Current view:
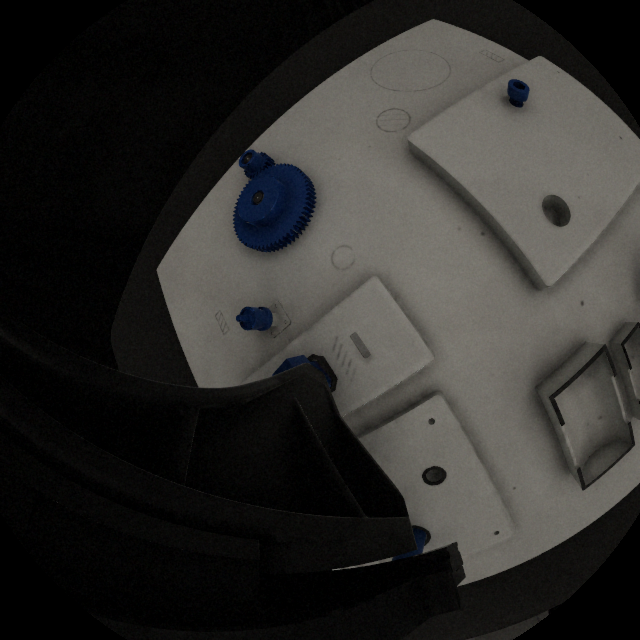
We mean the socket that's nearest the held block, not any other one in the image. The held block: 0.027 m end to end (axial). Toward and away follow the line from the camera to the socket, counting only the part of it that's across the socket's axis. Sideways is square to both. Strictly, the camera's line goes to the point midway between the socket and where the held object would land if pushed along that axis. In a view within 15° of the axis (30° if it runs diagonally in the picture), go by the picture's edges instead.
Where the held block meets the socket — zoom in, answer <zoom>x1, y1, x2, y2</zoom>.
<zoom>280, 340, 380, 440</zoom>
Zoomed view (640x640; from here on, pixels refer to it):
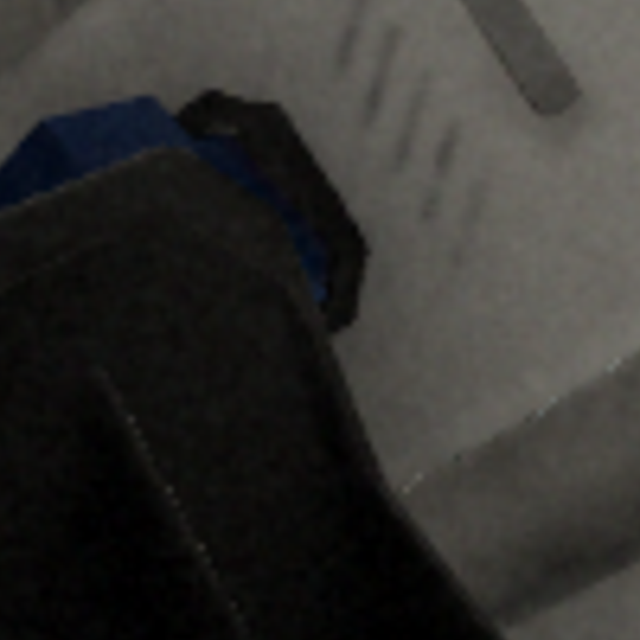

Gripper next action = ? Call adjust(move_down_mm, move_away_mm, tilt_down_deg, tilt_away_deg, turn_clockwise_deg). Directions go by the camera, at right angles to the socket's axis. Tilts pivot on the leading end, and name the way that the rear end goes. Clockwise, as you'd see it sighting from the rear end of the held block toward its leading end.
adjust(0.6, -0.1, -1, 1, 0)

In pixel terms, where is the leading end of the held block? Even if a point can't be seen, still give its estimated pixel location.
(247, 218)

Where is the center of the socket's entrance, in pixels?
(258, 221)

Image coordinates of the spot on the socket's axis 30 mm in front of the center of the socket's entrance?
(66, 296)

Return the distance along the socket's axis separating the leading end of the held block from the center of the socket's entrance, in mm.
1.4

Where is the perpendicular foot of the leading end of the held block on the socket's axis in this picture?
(251, 224)

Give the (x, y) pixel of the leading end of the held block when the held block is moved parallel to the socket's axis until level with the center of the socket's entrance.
(255, 215)
